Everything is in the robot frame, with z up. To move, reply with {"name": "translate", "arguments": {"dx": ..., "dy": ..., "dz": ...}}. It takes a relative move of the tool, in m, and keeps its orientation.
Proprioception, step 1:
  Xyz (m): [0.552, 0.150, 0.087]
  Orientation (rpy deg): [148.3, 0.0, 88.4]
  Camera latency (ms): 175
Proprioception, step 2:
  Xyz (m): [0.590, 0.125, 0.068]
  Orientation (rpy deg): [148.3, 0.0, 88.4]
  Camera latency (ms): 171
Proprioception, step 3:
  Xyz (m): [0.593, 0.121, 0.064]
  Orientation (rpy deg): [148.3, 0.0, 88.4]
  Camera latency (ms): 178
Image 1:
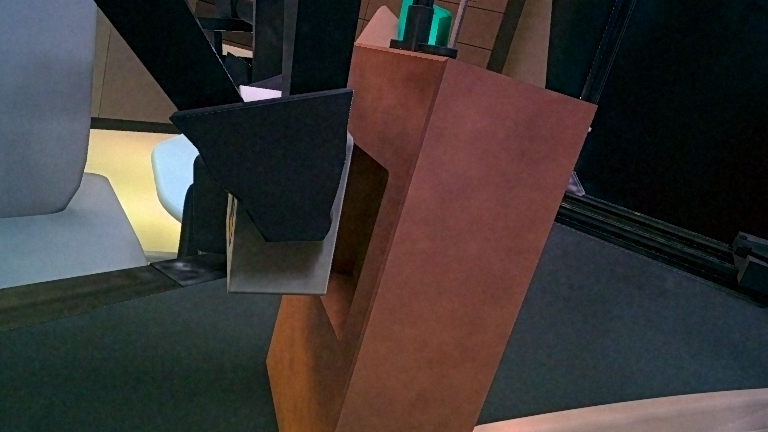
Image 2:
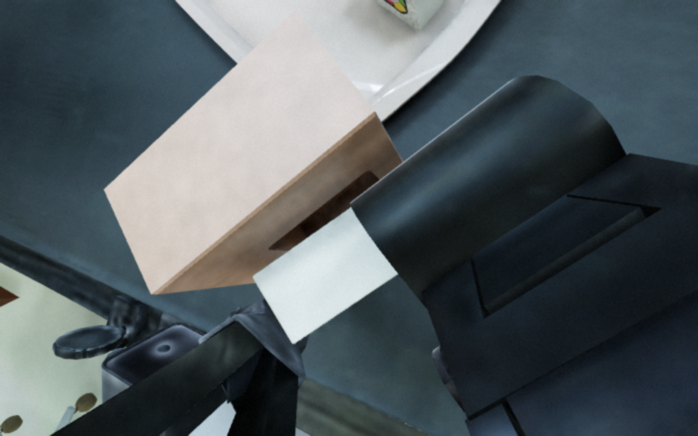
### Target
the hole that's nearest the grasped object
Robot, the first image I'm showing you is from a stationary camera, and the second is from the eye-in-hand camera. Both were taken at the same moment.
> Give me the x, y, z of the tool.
[0.593, 0.121, 0.064]
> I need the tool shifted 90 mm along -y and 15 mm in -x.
{"name": "translate", "arguments": {"dx": -0.015, "dy": -0.090, "dz": 0.000}}
